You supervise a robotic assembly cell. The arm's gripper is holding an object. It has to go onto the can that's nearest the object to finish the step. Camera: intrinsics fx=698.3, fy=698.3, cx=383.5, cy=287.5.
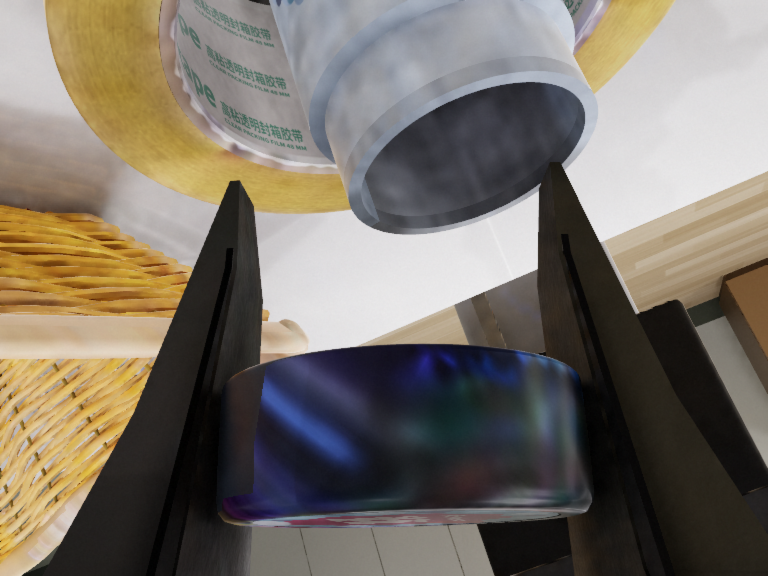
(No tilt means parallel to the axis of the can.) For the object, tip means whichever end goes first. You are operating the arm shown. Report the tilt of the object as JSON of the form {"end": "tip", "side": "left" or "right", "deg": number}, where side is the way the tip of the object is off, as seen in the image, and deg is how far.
{"end": "tip", "side": "right", "deg": 15.9}

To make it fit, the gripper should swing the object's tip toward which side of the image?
Left

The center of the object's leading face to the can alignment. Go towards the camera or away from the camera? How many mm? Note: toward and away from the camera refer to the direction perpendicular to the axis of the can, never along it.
Towards, 1.2 mm

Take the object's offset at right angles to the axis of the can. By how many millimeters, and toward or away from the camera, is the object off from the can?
1.2 mm away from the camera.
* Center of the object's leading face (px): [400, 391]
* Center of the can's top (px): [473, 165]
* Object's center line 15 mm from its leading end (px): [404, 502]
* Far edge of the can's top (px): [483, 220]
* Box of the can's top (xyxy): [349, 72, 599, 234]
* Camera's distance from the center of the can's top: 11.0 cm
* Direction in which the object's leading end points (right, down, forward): [-0.03, -0.93, 0.36]
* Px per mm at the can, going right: 6.6
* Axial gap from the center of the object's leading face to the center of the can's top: 29.2 mm
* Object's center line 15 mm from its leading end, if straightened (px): [434, 496]
